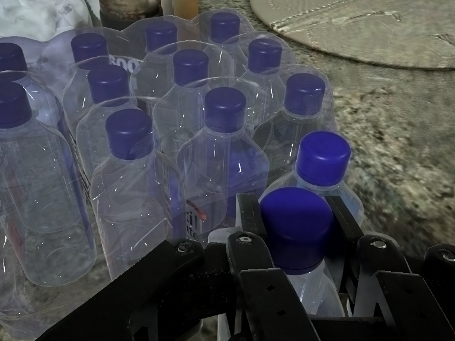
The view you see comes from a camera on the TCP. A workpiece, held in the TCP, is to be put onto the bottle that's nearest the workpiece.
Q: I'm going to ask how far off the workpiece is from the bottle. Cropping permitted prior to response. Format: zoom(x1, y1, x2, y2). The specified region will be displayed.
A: zoom(240, 180, 370, 310)
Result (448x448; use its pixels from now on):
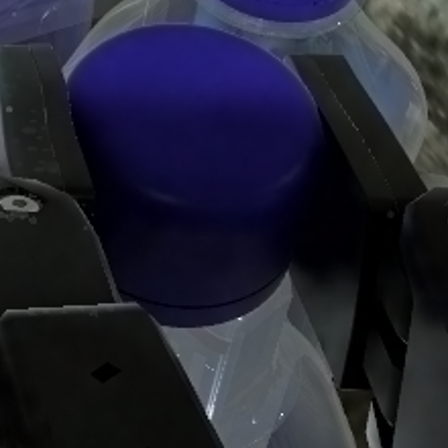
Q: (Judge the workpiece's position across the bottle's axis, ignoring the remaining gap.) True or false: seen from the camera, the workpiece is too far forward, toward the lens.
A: True
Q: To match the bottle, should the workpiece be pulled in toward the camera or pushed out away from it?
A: Pushed out
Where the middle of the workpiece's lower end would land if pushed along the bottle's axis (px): [153, 281]
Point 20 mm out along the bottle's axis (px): [226, 150]
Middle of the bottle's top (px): [199, 258]
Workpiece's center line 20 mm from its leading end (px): [195, 107]
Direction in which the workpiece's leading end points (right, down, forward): [-0.06, 0.74, 0.67]
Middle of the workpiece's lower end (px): [166, 221]
